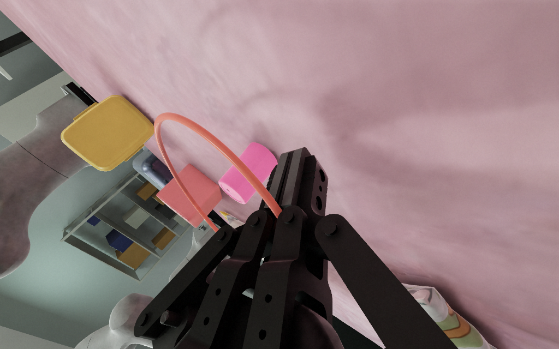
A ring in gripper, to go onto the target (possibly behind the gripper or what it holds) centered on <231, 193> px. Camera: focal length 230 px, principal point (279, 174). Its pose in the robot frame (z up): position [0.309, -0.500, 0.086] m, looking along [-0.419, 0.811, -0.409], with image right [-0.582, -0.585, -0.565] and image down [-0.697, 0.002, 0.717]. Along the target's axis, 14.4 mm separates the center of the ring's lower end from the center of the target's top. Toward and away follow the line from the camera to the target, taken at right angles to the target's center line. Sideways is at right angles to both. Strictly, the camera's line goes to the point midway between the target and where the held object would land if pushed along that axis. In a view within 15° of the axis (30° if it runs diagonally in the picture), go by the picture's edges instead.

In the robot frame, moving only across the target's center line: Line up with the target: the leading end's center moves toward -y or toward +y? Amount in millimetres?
15.3 mm +y
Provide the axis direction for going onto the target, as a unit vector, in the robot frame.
[0.00, 0.00, -1.00]
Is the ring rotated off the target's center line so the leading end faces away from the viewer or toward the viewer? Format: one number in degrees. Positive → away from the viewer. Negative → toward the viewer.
5.4
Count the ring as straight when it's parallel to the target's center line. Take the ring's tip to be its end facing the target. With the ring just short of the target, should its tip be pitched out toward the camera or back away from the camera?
Out toward the camera
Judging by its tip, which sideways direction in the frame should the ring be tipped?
Left
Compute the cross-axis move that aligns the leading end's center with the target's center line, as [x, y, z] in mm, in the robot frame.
[-1.2, 15.3, 0.0]
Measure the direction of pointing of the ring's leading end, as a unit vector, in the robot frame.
[-0.19, 0.02, -0.98]
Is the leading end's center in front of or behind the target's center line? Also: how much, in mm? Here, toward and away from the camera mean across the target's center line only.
Can't tell exactly from this view: probably between 22.0 mm in front and 8.0 mm in front. A closer look or another angle would help.
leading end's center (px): (226, 208)
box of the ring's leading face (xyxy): [158, 111, 311, 287]
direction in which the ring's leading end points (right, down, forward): [0.65, -0.57, 0.50]
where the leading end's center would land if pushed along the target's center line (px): (239, 193)
